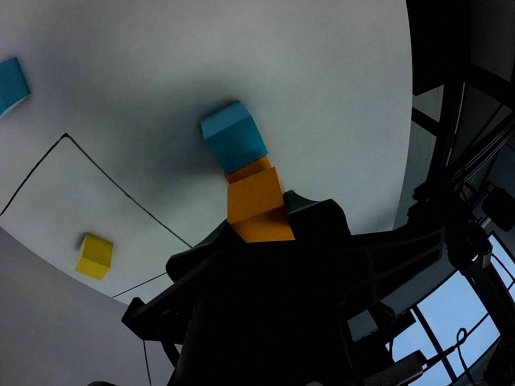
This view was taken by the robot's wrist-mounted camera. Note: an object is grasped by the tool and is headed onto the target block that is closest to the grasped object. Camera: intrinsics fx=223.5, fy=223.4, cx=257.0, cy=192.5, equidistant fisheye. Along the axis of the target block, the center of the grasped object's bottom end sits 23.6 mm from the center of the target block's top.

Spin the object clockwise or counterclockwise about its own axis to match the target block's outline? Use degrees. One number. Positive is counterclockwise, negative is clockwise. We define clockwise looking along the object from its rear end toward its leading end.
-2

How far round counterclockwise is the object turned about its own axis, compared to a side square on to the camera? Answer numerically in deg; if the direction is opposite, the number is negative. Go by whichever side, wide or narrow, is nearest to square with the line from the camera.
17

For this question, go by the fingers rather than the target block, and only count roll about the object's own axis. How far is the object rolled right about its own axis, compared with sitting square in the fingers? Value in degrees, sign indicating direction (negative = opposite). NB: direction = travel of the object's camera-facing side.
-2

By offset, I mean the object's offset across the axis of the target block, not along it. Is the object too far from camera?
No

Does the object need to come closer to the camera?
No.

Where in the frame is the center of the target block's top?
[253, 181]

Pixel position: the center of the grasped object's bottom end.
[260, 192]

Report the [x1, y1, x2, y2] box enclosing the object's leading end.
[227, 166, 291, 215]

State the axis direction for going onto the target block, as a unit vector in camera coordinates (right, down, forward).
[-0.29, -0.63, 0.72]

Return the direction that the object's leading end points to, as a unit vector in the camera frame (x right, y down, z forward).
[-0.09, -0.68, 0.73]

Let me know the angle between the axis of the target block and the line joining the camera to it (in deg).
41

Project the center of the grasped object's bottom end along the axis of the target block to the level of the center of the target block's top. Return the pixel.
[252, 176]

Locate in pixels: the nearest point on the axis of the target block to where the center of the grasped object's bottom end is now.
[261, 198]

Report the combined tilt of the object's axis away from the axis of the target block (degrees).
12
